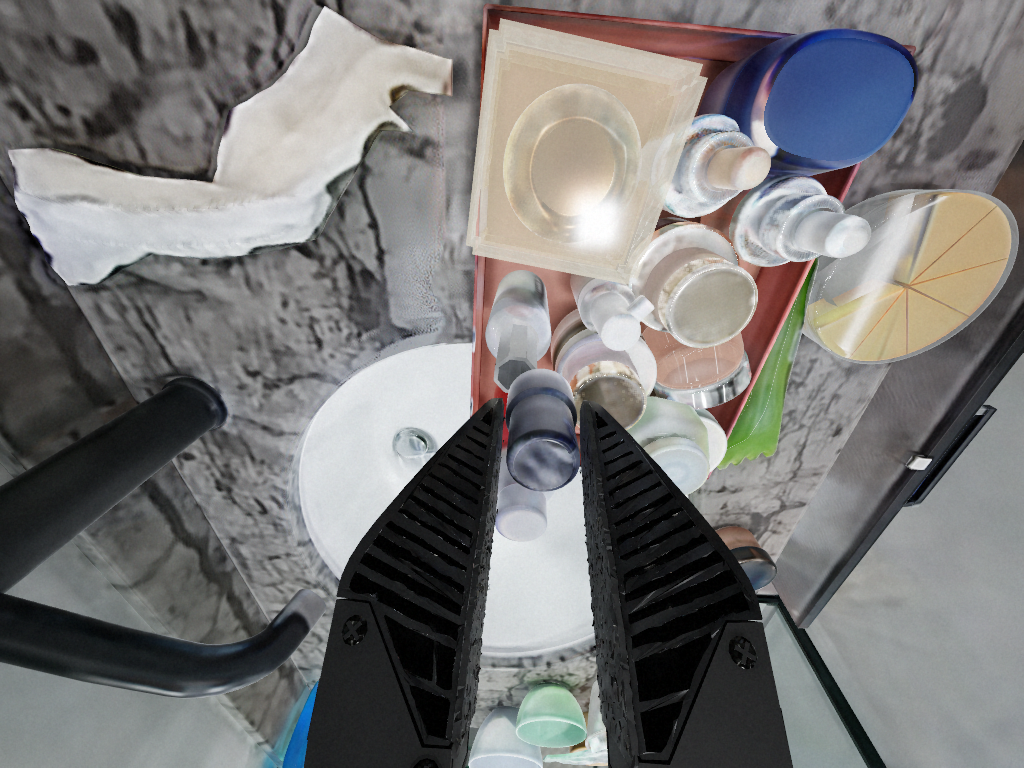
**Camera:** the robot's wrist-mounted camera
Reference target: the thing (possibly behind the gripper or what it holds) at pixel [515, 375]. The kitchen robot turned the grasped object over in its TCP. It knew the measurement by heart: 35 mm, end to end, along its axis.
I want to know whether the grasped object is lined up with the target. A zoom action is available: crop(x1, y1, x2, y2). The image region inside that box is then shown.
crop(460, 300, 640, 480)
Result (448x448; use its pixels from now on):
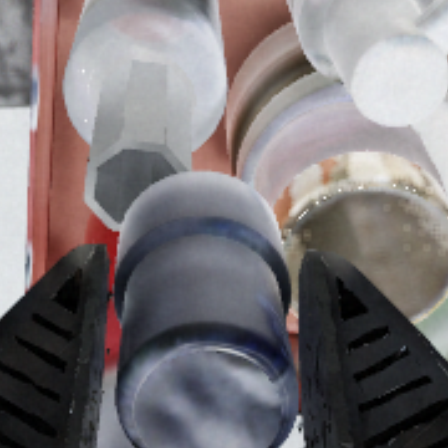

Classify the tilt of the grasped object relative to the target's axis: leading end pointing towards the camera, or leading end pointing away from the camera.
away

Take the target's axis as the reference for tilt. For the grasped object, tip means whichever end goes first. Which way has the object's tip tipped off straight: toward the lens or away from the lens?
Away from the lens, by 5°.

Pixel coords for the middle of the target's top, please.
(137, 188)

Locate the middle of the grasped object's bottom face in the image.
(199, 245)

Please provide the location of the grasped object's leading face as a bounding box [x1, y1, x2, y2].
[119, 171, 279, 313]

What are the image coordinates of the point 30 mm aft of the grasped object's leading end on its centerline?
(205, 380)

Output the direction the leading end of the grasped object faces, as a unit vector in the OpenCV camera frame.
[0.05, -0.42, 0.91]

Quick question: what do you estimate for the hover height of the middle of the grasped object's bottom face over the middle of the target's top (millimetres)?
15.3 mm

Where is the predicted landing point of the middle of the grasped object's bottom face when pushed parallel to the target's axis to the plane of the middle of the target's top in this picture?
(197, 188)

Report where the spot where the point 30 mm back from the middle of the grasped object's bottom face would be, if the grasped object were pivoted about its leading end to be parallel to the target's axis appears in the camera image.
(204, 402)

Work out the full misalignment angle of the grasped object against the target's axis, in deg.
5 deg
